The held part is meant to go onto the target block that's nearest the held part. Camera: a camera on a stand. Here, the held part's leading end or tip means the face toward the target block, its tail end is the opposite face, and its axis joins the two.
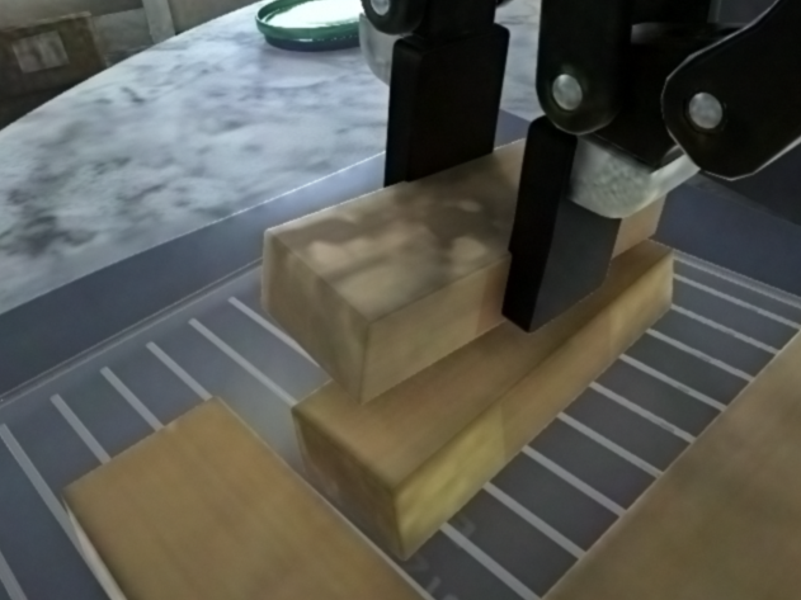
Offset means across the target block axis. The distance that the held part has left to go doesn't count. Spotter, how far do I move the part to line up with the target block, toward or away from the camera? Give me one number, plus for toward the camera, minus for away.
+3.3 mm
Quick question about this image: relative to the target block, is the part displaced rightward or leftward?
It's displaced leftward.
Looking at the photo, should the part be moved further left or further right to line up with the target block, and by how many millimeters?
Further right, 2.9 mm
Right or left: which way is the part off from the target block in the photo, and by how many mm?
Left, 2.9 mm
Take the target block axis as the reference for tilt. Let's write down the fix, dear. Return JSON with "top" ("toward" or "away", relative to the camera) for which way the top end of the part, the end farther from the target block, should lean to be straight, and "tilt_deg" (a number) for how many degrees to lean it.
{"top": "away", "tilt_deg": 2}
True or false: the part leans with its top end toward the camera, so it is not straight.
True
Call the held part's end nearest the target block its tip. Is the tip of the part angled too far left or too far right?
Too far left
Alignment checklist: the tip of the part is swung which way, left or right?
left
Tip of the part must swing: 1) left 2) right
2
